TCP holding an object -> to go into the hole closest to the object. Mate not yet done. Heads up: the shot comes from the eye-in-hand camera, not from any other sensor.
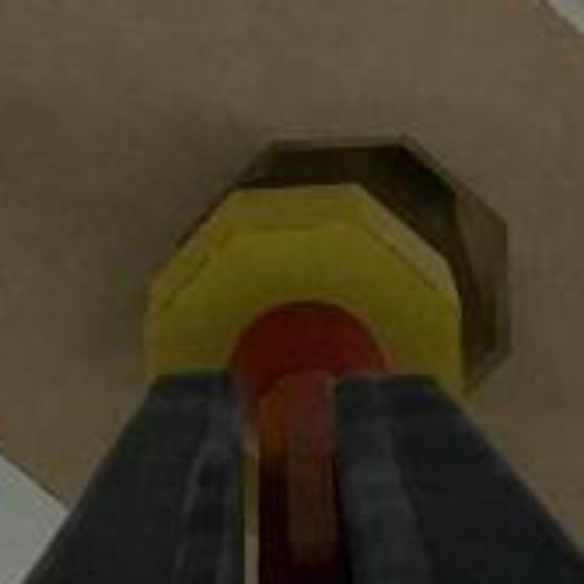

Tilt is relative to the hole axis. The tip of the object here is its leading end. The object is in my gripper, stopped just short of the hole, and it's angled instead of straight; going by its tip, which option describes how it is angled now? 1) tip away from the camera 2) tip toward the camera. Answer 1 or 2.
1
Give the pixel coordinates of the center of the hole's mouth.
[345, 297]
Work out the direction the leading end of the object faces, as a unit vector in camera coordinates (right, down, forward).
[-0.05, -0.16, 0.99]
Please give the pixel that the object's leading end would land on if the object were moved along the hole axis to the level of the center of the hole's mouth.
[300, 265]
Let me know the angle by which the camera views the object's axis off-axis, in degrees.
14 deg
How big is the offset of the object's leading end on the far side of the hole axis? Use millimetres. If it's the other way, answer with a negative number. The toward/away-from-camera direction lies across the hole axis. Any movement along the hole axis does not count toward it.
-3
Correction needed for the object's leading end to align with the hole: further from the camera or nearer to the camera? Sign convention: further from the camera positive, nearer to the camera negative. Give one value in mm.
3
